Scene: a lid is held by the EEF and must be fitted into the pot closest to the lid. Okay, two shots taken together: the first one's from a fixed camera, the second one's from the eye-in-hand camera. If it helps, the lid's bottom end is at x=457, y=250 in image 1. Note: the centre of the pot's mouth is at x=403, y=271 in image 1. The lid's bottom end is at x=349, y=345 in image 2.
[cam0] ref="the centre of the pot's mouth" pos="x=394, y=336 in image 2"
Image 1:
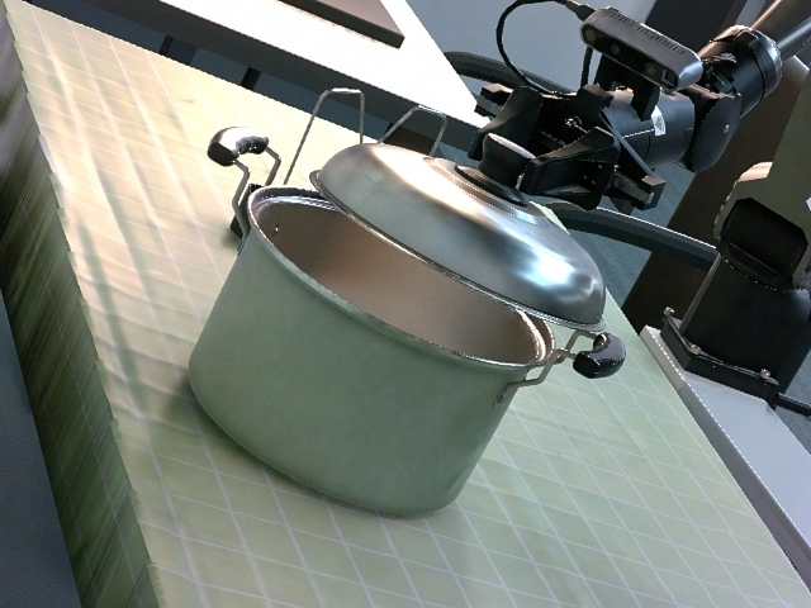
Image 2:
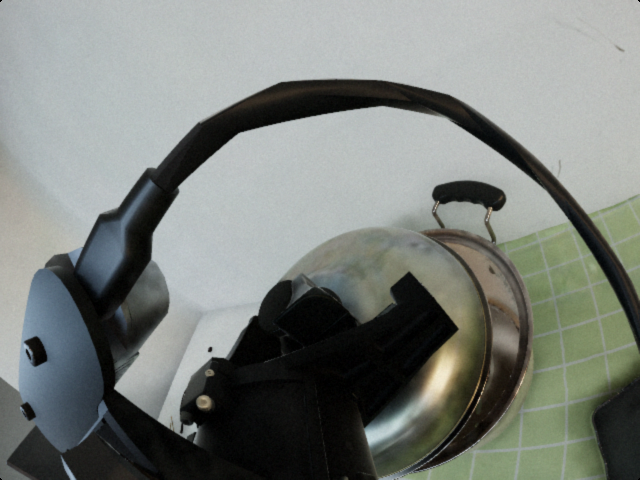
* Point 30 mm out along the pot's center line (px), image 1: x=423, y=233
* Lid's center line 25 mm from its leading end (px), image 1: x=474, y=217
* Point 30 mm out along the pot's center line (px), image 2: x=374, y=323
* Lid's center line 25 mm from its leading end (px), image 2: x=329, y=335
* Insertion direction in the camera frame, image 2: [0.69, 0.57, 0.44]
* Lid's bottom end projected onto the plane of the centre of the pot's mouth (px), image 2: x=372, y=358
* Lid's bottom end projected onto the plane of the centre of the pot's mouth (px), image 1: x=435, y=292

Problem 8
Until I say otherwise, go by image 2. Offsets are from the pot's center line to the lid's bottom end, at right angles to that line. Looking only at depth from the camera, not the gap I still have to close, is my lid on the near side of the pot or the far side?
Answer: It's on the far side.

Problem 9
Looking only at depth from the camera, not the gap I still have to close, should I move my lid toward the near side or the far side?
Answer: Toward the near side.

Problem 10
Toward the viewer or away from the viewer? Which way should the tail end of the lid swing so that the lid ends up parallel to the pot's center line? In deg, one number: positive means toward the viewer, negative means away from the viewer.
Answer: -7

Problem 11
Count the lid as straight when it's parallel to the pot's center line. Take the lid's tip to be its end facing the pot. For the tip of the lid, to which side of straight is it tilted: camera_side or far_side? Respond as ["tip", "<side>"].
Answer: ["tip", "far_side"]

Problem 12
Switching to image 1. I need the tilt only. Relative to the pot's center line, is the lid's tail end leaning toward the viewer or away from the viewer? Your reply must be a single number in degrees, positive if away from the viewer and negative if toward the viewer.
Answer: 7

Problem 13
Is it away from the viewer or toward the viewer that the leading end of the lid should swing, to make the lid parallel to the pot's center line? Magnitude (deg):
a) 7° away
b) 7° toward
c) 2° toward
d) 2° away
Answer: a
